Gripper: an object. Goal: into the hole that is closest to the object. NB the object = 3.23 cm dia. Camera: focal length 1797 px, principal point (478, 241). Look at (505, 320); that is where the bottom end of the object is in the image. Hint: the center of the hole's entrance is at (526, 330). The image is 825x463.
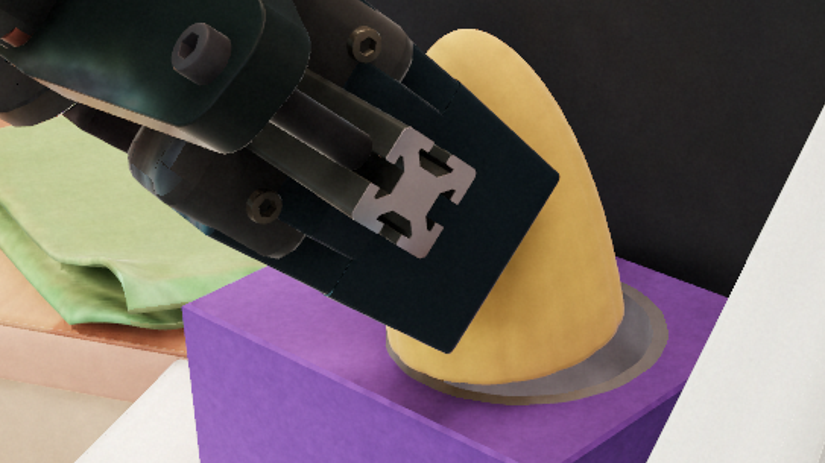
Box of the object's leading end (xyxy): [389, 259, 623, 387]
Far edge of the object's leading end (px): (504, 261)
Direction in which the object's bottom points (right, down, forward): [0.12, 0.87, 0.49]
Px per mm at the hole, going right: 7.2
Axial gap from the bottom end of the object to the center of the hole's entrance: 3.8 mm
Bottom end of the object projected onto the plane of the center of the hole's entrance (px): (506, 344)
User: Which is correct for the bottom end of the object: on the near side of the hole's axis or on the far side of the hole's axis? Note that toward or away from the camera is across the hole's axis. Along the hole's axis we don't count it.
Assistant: Near side
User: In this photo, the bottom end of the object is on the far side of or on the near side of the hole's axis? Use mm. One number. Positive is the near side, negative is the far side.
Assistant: 3.9
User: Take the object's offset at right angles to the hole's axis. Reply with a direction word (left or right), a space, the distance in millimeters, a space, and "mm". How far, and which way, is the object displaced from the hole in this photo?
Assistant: left 2.8 mm
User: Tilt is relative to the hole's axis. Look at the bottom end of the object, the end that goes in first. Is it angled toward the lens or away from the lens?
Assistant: away
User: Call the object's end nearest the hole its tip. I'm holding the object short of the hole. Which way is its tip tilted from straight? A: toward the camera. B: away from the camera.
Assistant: B
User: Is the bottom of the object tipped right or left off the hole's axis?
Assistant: Right
